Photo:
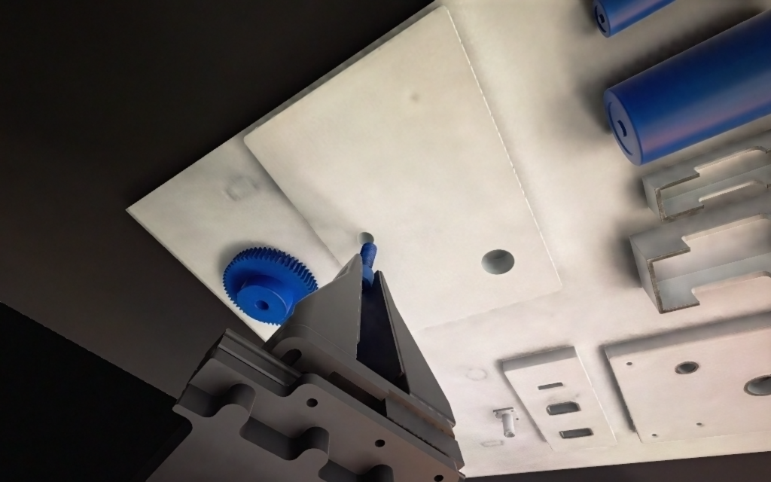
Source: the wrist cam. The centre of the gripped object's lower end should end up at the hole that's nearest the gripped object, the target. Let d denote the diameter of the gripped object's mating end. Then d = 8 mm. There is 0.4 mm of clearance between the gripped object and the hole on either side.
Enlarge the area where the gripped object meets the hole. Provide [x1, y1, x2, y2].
[320, 200, 420, 300]
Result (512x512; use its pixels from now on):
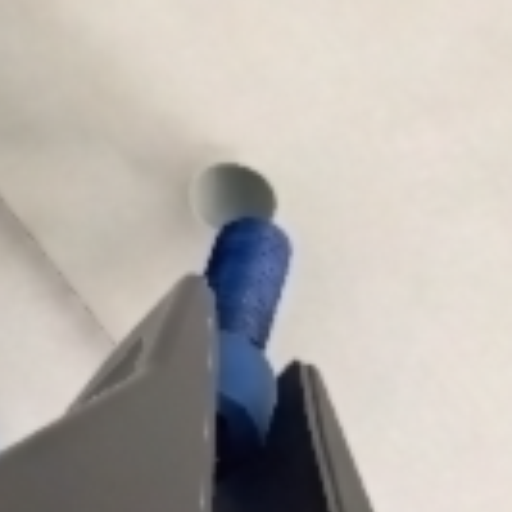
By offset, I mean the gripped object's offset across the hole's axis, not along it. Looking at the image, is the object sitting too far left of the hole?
No
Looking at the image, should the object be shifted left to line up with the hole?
Yes
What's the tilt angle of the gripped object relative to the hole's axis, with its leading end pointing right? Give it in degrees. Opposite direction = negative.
0
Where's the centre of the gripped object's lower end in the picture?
[253, 248]
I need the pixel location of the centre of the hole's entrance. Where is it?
[232, 200]
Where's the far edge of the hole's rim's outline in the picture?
[222, 232]
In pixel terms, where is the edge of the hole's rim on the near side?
[243, 166]
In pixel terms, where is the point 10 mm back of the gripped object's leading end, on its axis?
[234, 309]
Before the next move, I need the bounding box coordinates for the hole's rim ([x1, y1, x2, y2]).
[191, 164, 274, 235]
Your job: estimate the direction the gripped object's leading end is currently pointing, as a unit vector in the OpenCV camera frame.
[0.16, -0.59, 0.79]
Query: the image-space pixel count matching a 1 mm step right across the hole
9.4
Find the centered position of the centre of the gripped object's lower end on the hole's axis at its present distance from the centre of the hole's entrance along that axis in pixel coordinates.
[219, 241]
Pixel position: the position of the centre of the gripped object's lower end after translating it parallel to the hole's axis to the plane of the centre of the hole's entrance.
[266, 207]
